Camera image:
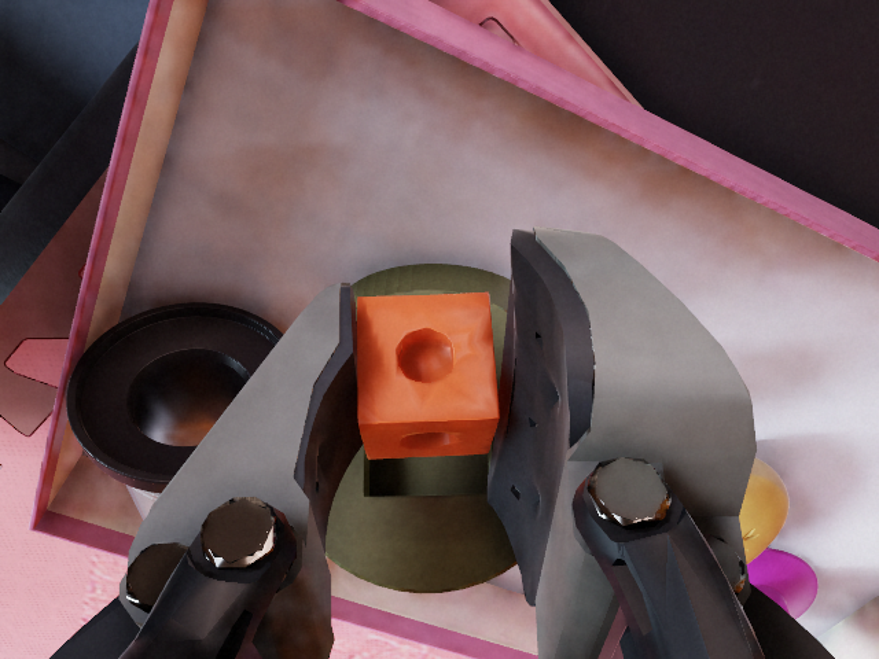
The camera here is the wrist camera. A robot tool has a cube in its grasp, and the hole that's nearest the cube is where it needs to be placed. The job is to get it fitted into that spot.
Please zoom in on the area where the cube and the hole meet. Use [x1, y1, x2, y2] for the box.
[320, 280, 590, 550]
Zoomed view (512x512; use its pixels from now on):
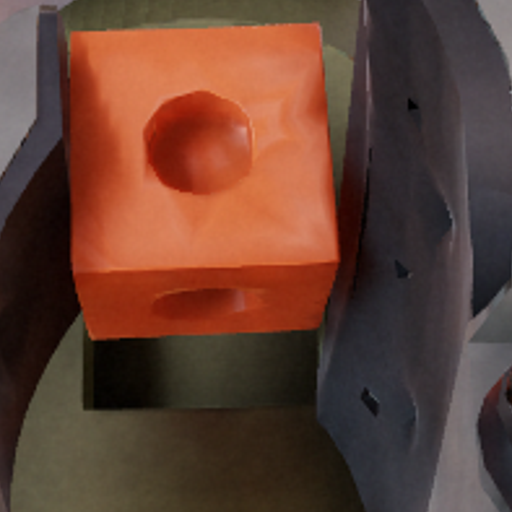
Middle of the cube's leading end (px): (199, 225)

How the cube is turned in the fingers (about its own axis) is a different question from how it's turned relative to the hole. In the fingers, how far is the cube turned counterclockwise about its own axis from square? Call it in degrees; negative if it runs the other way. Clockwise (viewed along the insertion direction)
+1
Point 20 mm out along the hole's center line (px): (198, 238)
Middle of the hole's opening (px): (203, 285)
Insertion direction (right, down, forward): [0.00, 0.33, 0.95]
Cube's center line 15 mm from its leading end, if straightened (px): (195, 180)
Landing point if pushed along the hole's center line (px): (203, 261)
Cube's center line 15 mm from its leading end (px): (200, 165)

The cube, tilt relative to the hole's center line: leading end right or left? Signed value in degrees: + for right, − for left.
-1

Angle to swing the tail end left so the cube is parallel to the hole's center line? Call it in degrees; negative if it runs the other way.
+1
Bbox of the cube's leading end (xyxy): [86, 118, 319, 340]

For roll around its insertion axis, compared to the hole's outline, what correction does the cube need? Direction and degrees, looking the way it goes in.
Clockwise 2°

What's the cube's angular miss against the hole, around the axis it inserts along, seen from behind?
2 degrees counterclockwise
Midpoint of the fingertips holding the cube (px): (197, 31)

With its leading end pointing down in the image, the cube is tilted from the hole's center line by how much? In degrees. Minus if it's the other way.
+5

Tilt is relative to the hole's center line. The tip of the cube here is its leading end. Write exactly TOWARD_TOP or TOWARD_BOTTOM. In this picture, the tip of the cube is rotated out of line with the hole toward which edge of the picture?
TOWARD_BOTTOM

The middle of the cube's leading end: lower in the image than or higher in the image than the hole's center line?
Higher

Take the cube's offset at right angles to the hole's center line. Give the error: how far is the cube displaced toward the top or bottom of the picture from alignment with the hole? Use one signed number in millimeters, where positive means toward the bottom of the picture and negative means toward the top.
-2.4 mm
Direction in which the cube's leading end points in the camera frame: [-0.02, 0.40, 0.92]
